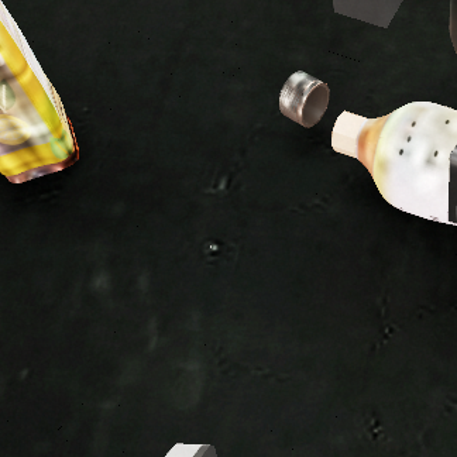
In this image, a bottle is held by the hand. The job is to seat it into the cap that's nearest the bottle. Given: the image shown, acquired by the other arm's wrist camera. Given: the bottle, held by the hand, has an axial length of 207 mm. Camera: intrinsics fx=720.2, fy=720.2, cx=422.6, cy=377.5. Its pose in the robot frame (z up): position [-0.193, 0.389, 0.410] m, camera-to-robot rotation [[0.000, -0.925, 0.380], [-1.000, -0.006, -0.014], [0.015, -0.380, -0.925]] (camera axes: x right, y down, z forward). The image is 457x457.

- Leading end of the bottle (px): (339, 131)
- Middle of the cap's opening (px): (315, 105)
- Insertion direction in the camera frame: [-0.83, -0.52, 0.19]
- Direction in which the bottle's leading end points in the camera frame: [-0.92, -0.36, 0.13]
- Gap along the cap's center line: 31 mm
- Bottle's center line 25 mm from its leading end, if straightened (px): (371, 149)
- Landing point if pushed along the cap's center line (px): (301, 109)
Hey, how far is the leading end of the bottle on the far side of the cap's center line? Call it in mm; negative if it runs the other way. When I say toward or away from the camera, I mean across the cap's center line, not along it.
-15
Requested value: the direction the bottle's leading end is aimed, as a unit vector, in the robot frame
[0.38, 0.92, 0.00]
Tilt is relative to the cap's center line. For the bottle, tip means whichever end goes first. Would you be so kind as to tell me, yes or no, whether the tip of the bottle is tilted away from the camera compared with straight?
No
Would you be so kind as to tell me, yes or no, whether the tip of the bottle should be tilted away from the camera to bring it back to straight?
Yes
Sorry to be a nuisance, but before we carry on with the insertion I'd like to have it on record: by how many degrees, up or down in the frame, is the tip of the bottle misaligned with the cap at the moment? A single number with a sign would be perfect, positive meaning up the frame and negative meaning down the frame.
-10°
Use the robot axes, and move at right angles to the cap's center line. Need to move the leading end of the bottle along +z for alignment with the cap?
No
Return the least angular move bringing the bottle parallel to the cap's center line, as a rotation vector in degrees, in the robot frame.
[1, 0, -11]
